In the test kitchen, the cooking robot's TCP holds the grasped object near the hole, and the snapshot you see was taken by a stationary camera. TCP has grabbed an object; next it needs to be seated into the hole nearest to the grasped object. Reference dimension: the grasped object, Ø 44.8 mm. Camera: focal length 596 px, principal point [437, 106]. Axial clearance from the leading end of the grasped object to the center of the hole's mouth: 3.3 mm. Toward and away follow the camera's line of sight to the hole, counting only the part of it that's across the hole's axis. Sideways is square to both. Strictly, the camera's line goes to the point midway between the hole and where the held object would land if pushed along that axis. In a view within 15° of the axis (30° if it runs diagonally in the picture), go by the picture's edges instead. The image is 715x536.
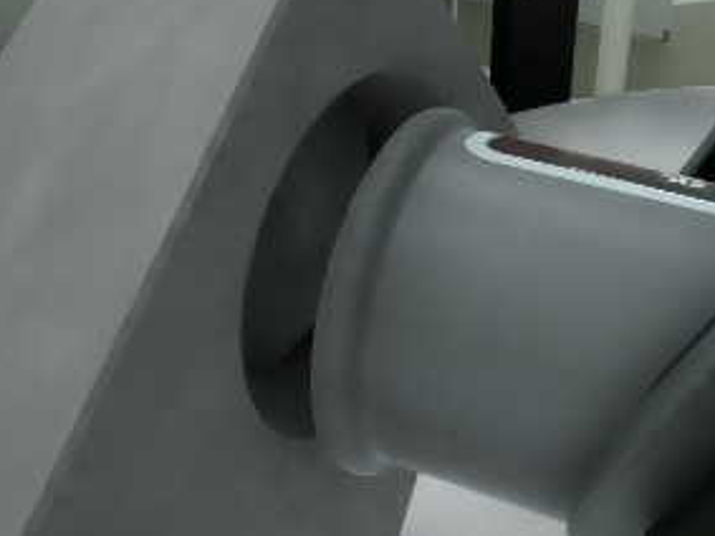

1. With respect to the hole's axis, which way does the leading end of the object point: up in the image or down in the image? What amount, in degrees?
down, 0.9°
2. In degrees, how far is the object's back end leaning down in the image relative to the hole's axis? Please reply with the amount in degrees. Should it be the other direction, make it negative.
-0.9
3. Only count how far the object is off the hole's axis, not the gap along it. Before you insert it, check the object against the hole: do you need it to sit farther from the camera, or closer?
Closer
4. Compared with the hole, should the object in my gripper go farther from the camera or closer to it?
It should go closer to the camera.
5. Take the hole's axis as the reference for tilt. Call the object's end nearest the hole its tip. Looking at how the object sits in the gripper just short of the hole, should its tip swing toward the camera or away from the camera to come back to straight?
Its tip should swing 3.2° away from the camera.
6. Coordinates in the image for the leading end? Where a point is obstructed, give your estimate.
[405, 274]
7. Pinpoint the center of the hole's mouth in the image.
[374, 247]
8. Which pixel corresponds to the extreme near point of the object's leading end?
[324, 251]
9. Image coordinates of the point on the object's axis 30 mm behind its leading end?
[644, 347]
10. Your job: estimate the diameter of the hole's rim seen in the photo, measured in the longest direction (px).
385 px
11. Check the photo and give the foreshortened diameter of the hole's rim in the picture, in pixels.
182 px
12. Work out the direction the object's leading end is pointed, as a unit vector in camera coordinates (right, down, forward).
[-0.91, -0.16, 0.38]
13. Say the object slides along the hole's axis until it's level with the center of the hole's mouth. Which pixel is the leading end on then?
[384, 267]
